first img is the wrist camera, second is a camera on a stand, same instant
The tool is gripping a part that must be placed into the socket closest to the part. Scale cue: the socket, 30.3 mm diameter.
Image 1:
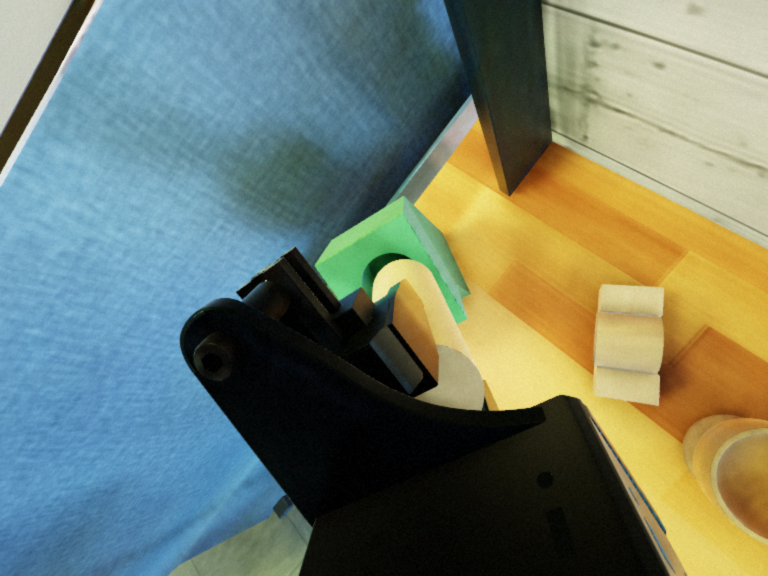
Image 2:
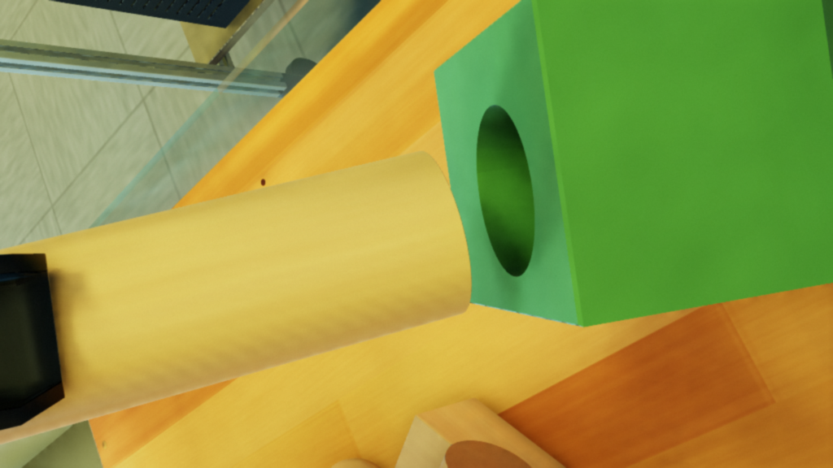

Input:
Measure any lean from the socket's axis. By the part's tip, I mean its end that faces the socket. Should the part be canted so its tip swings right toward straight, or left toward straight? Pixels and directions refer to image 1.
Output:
Right
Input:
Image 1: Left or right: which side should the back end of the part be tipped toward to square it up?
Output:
Left
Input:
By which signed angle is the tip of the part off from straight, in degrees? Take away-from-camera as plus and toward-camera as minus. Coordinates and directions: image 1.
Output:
+5°
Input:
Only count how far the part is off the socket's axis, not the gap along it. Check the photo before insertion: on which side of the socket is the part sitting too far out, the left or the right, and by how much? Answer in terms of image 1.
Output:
The right, 5.9 mm
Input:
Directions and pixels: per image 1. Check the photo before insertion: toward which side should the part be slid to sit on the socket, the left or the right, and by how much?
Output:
The left, 5.9 mm
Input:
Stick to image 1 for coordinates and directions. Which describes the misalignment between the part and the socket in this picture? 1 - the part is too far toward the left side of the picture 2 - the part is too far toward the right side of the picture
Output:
2
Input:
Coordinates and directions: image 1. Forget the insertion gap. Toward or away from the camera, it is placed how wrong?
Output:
Too much toward the camera
